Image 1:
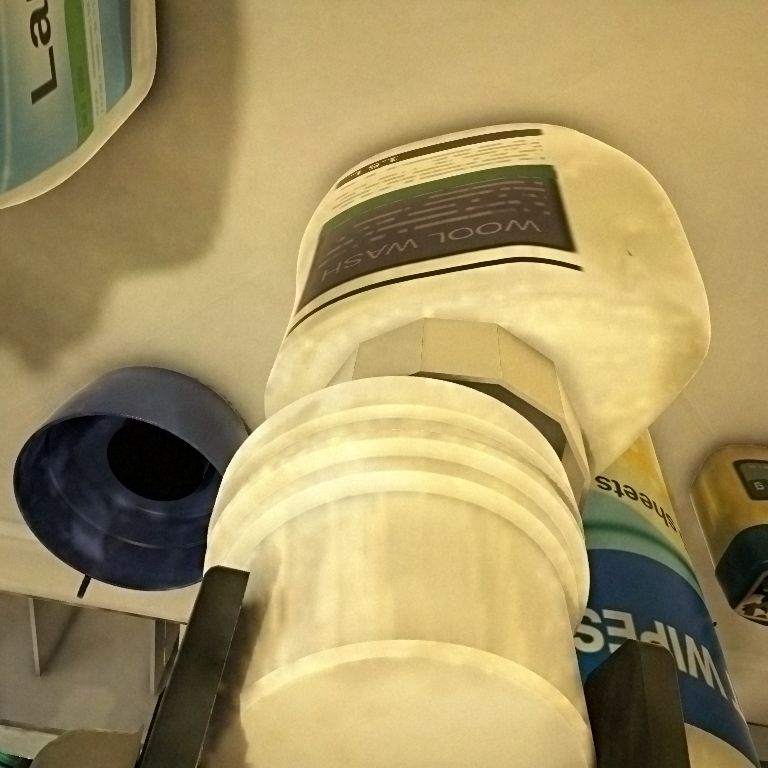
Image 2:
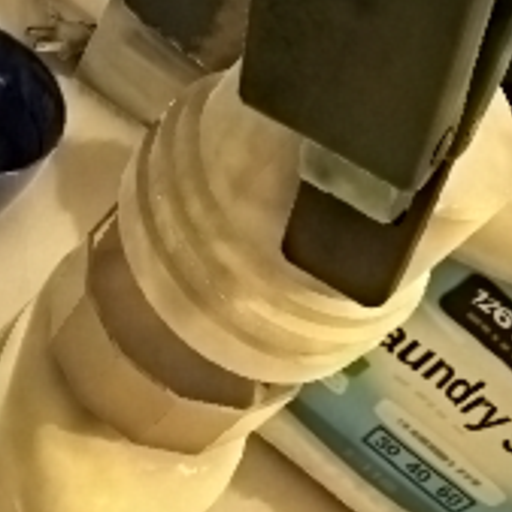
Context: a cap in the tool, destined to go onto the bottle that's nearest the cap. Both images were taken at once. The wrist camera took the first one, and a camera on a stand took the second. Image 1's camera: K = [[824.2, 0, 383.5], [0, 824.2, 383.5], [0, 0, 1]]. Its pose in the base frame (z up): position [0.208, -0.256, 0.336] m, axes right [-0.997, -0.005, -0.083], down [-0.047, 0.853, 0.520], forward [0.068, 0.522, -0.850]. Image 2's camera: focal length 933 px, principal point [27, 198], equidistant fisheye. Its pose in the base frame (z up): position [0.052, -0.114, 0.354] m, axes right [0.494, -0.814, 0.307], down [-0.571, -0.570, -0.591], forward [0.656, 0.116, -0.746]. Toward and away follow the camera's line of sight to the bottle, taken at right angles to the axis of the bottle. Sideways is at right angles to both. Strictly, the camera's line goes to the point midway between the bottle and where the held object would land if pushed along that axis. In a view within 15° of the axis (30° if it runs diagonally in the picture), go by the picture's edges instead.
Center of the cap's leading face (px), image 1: [394, 521]
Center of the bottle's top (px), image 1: [444, 494]
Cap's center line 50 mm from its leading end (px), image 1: [396, 718]
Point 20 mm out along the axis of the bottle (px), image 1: [442, 555]
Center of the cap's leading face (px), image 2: [258, 242]
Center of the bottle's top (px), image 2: [209, 292]
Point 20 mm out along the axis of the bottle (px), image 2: [249, 247]
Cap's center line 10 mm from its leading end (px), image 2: [279, 221]
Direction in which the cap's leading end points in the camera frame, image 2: [-0.30, 0.52, 0.80]
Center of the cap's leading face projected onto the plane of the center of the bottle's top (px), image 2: [232, 271]
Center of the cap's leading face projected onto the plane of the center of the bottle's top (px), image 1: [398, 483]
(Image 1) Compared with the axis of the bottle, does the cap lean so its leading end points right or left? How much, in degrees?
Left, 4°
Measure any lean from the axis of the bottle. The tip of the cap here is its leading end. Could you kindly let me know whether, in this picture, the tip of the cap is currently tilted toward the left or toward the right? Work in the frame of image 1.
The tip is tilted toward the left.
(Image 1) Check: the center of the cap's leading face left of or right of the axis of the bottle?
Left
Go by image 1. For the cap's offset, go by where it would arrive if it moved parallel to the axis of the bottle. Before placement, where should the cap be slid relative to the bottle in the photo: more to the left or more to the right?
It should be slid more to the right.
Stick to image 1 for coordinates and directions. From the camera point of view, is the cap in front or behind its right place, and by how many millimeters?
In front, 2.1 mm
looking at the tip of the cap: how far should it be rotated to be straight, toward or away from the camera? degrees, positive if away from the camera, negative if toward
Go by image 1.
-3°
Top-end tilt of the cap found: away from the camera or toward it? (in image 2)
The top end is tilted 4° toward the camera.
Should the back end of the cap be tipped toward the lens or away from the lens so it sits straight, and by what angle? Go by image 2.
Away from the lens, 4°
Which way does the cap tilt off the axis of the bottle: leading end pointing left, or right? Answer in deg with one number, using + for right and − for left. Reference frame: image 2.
-3
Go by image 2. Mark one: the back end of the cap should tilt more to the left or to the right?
left
